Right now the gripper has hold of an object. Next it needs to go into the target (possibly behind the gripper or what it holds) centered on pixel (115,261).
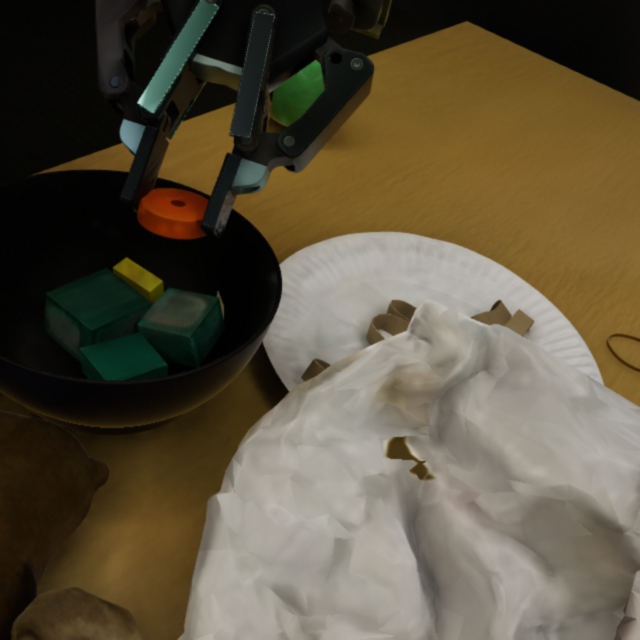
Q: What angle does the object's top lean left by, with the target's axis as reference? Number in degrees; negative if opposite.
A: -1
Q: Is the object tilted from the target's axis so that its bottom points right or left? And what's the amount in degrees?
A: left, 1 deg
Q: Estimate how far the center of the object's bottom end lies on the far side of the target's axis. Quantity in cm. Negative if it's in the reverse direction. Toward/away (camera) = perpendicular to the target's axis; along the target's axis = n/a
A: -0.4
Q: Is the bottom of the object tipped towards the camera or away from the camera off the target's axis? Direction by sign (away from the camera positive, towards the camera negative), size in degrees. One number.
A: -10
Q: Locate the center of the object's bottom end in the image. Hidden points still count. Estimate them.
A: (174, 222)
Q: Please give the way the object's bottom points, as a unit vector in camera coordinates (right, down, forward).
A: [-0.23, 0.84, 0.50]
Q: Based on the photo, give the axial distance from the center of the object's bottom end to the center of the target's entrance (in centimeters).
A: 3.1 cm
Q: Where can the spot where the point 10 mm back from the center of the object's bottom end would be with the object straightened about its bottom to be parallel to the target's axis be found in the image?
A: (176, 205)
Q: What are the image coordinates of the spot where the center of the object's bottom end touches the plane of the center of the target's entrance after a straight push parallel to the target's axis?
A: (167, 272)
